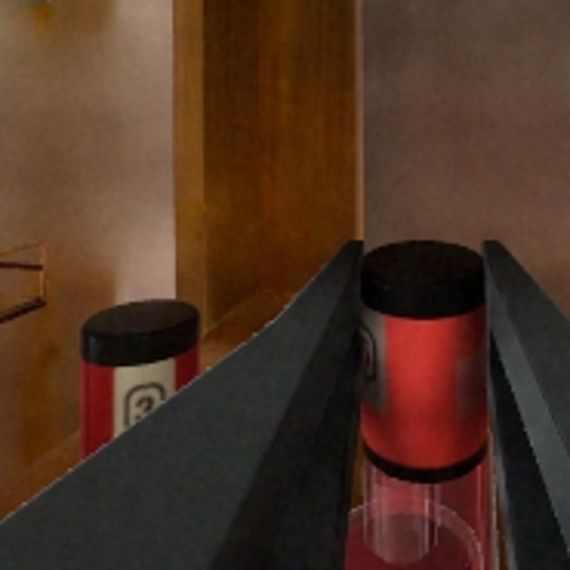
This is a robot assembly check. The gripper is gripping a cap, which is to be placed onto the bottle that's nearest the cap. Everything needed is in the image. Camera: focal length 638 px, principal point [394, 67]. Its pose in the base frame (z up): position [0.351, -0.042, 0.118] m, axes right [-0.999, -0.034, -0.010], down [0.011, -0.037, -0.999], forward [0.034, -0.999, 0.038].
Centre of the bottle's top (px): [400, 465]
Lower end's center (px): [424, 439]
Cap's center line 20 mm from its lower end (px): [423, 327]
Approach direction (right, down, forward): [0.01, 1.00, -0.04]
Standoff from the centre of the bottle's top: 4 mm
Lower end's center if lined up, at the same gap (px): [400, 439]
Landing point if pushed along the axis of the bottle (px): [424, 466]
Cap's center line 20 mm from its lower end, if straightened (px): [423, 322]

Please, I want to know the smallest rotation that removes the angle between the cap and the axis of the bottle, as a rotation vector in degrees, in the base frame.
[6, 0, 0]

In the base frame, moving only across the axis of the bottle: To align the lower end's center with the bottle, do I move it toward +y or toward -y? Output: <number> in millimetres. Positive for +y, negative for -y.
0

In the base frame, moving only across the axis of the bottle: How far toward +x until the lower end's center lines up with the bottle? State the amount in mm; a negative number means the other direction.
4

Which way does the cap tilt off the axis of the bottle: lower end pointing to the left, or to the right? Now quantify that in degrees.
Right, 0.1 degrees

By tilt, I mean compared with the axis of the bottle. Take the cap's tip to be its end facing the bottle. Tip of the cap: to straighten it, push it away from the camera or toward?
Toward

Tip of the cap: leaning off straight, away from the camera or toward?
Away

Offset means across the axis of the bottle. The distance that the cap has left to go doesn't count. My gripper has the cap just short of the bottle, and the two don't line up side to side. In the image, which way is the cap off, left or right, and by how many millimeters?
Right, 4 mm
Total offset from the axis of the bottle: 4 mm
